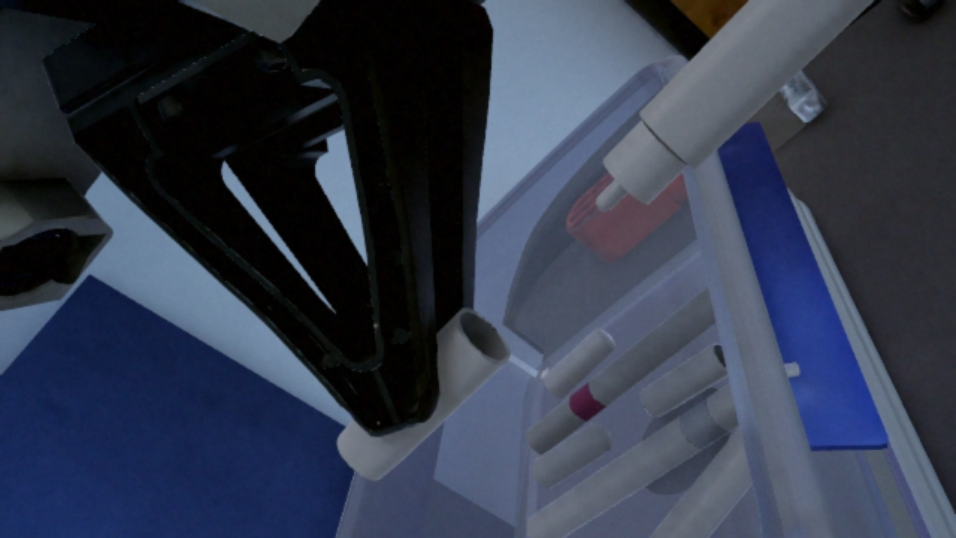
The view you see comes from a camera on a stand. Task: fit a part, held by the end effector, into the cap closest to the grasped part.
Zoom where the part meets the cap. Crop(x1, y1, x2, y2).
crop(350, 40, 770, 460)
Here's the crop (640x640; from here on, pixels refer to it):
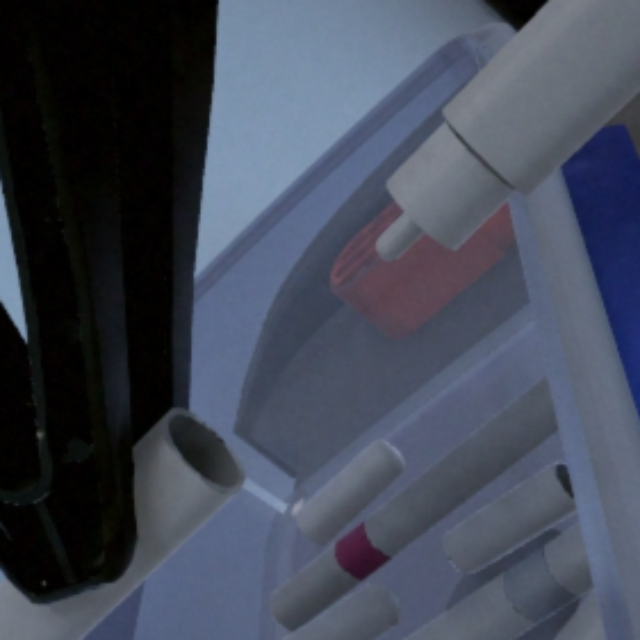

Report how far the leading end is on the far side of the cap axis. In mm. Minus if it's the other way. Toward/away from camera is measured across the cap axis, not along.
-1.3

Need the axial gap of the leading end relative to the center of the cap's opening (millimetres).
31.8 mm

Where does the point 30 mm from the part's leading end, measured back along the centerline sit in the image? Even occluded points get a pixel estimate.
(593,45)

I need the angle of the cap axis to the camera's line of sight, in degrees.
65 degrees

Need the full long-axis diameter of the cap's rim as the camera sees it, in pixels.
92 px

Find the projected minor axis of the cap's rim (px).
39 px

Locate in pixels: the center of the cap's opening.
(203,450)

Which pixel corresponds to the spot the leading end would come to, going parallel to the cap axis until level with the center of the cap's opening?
(190,443)

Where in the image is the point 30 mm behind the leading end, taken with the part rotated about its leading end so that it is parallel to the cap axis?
(593,46)

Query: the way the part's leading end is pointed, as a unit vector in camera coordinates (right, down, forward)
[-0.64, 0.66, 0.39]

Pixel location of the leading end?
(380,256)

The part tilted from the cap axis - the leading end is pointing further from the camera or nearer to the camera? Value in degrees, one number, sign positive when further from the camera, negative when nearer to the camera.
1
